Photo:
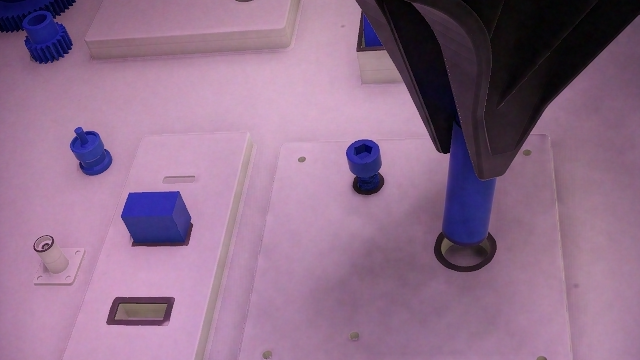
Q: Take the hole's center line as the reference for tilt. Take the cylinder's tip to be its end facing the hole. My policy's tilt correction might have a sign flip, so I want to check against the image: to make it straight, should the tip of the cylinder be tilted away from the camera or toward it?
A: The tip should be tilted away from the camera.

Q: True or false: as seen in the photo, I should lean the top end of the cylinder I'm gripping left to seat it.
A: True

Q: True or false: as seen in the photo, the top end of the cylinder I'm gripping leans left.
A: False

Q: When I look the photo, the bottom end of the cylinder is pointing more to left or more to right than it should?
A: left
